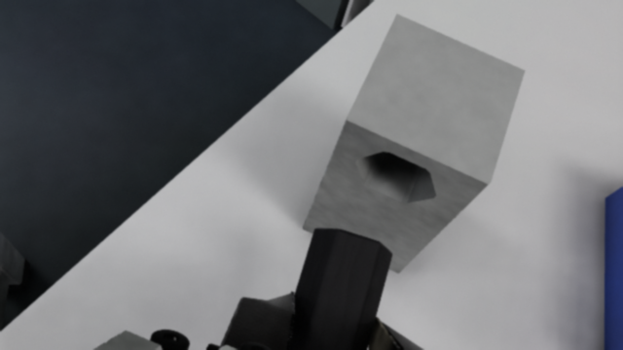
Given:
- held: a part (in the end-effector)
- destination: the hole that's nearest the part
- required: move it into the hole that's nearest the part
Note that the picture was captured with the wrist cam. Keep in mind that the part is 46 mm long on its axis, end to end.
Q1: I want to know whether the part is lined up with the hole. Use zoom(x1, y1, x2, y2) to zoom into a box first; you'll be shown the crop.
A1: zoom(240, 30, 560, 350)
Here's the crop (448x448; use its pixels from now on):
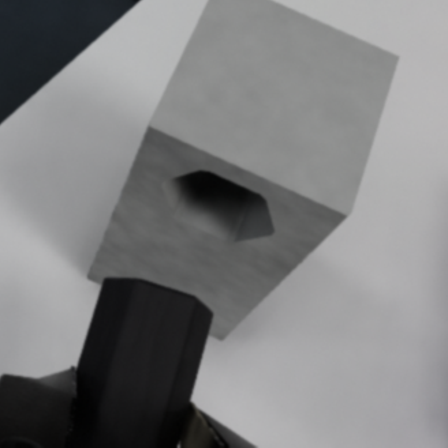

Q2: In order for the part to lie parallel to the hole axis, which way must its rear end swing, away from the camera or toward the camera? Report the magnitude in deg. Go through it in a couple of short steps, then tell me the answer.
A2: If it were straight, the part would be seen about 66° from end-on
It's seen about 81° from end-on
Its rear end leans 81 - 66 = 15° away from the camera, so its leading end points toward the camera
=> 15° toward

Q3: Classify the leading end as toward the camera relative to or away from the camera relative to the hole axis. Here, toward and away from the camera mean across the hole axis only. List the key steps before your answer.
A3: Leading end at (159, 292), hole at (217, 208)
Gap along the axis ≈ 18.6 mm
Pushed straight in, it lands at (191, 215)
Its miss has a component of 16.6 px away from the camera
Scale that way ≈ 2.51 px/mm
Offset = 16.6 / 2.51 = 6.6 mm
=> Away
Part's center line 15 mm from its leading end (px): (137, 368)
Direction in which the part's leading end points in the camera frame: [0.29, -0.93, 0.24]
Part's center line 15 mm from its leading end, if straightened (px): (130, 361)
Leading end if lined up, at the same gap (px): (185, 288)
